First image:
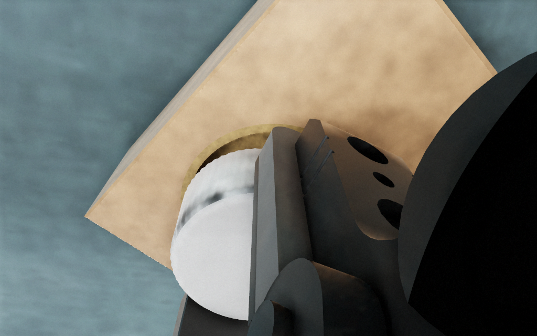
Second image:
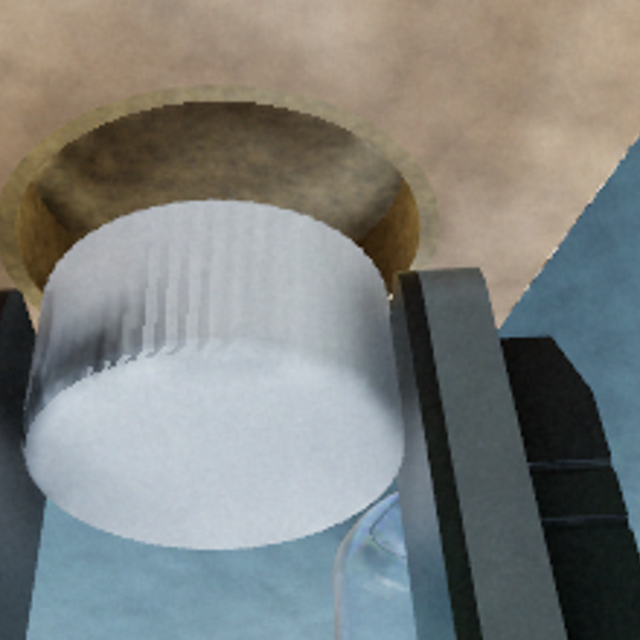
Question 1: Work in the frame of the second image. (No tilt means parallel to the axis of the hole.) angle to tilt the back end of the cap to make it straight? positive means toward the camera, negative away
-2°

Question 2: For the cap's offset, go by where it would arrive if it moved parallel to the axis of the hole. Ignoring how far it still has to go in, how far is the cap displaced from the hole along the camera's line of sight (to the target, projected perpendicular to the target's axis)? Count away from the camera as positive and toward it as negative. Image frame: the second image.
+3.7 mm

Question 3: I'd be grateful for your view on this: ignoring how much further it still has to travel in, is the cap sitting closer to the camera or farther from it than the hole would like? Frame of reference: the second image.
farther
